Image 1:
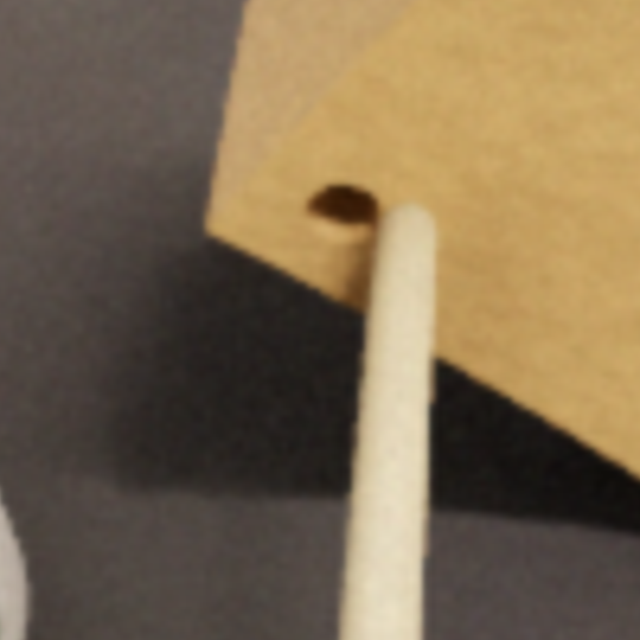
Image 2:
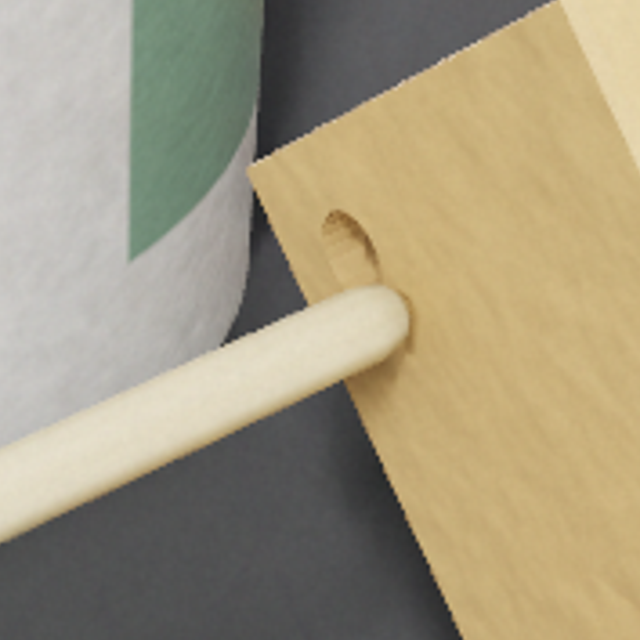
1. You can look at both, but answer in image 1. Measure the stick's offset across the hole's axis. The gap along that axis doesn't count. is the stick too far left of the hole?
no
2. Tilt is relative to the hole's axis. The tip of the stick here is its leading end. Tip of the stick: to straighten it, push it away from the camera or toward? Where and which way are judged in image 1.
Away
